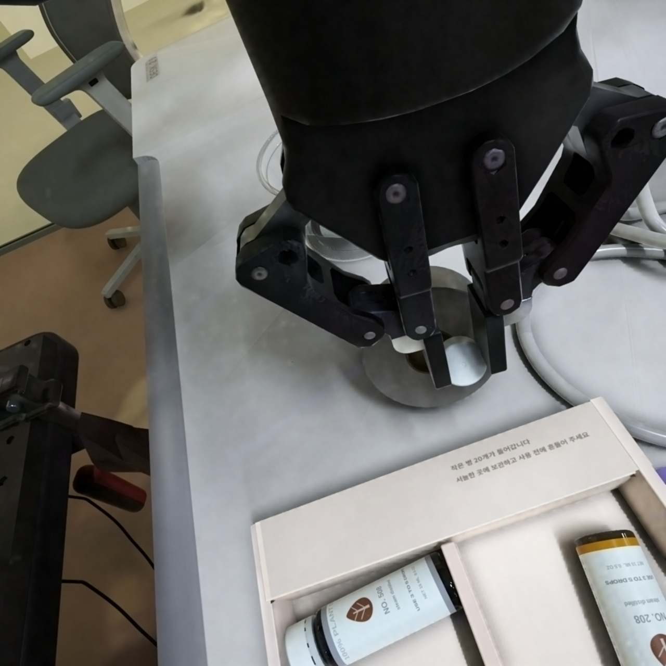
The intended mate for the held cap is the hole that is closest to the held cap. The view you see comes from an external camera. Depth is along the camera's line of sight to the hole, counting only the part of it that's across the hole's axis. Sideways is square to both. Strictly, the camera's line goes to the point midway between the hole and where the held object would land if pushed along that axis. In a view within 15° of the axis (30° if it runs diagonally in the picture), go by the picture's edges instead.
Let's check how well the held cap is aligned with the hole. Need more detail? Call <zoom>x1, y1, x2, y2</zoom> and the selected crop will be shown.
<zoom>380, 270, 540, 430</zoom>
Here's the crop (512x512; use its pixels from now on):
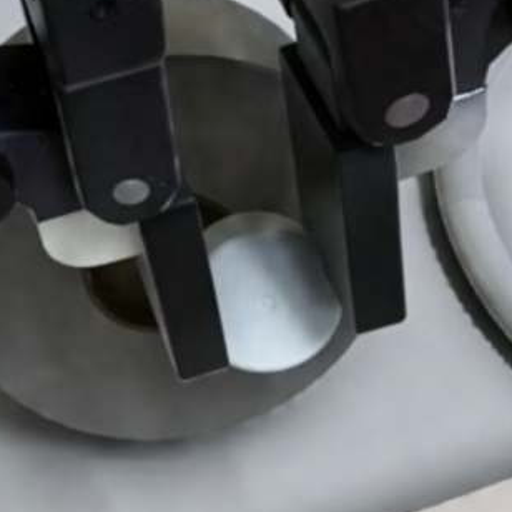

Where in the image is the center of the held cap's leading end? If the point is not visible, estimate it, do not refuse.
(252, 281)

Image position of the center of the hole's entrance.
(165, 264)

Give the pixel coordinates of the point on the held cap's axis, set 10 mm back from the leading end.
(267, 302)

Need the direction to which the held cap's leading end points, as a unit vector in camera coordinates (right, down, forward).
[0.08, -0.24, 0.97]

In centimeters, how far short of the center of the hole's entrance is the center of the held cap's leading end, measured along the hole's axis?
1.45 cm

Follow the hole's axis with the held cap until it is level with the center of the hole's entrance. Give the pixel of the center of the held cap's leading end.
(232, 233)

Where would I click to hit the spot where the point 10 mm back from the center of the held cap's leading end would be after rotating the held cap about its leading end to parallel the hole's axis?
(268, 318)

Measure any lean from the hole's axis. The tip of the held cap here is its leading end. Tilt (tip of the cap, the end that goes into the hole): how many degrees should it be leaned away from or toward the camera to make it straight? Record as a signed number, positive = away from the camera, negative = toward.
-14.3°

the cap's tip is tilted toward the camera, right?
no

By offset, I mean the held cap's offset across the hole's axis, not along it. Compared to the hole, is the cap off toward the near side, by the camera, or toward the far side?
Toward the near side, 1.3 mm.
